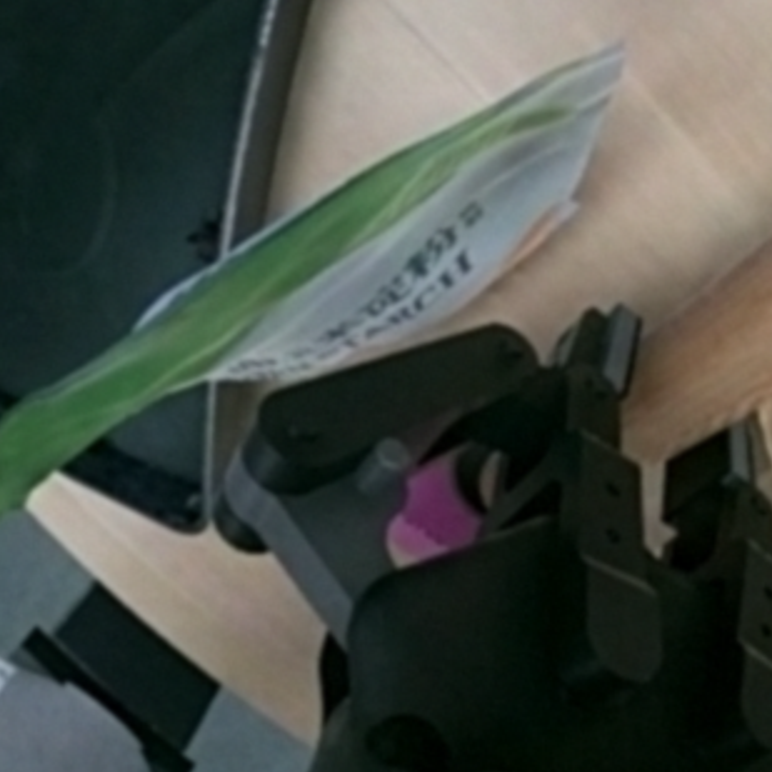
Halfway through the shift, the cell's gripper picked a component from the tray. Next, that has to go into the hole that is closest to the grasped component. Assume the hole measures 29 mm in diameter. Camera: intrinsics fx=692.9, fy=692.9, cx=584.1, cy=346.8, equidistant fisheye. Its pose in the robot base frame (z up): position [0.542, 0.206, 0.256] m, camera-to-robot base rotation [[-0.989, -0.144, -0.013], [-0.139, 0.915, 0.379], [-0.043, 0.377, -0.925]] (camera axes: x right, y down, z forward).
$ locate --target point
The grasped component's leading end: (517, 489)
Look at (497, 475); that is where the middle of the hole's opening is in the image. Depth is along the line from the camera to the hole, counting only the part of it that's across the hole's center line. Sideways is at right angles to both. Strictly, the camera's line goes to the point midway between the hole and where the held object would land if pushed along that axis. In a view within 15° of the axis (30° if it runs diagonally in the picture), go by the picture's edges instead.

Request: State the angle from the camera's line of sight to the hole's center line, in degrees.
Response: 27
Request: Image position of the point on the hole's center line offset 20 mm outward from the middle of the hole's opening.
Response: (522, 459)
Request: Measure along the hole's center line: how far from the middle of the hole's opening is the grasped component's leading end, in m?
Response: 0.001 m
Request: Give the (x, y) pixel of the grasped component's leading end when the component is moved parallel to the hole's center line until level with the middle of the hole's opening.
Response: (515, 490)
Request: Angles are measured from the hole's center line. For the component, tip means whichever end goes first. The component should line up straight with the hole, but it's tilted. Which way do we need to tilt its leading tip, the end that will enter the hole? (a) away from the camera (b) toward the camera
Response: a
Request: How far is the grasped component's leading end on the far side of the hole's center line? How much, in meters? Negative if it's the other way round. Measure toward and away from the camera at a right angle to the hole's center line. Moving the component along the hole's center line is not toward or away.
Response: 0.003
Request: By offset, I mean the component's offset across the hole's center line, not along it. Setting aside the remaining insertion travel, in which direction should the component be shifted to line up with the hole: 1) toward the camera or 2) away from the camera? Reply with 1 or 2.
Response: 1
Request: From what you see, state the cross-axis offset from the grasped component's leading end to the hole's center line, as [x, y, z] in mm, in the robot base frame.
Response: [6.6, -4.4, -0.8]
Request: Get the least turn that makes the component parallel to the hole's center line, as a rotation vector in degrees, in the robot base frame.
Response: [-4, 2, 0]
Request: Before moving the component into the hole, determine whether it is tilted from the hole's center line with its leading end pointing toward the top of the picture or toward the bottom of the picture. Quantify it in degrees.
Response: 2° down
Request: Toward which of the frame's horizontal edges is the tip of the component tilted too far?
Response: Toward the bottom edge
